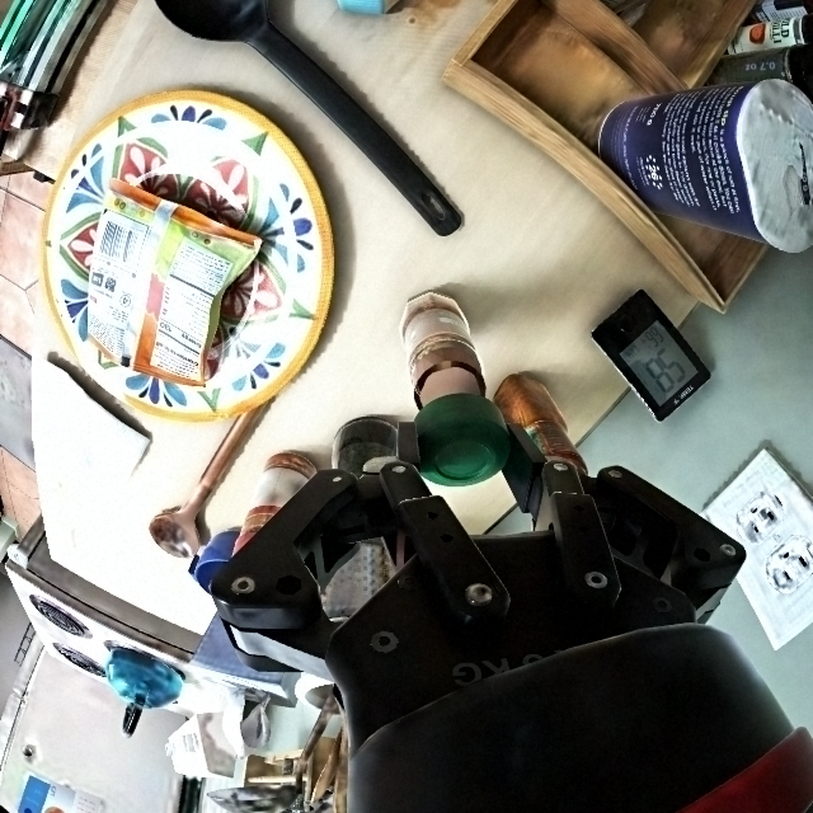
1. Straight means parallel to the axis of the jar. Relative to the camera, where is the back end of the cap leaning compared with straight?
Away from the camera

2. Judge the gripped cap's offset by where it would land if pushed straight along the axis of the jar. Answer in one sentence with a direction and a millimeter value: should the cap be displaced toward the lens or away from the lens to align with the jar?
It should be displaced 2 mm toward the lens.

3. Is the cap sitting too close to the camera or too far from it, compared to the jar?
Too far

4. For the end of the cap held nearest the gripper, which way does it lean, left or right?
left
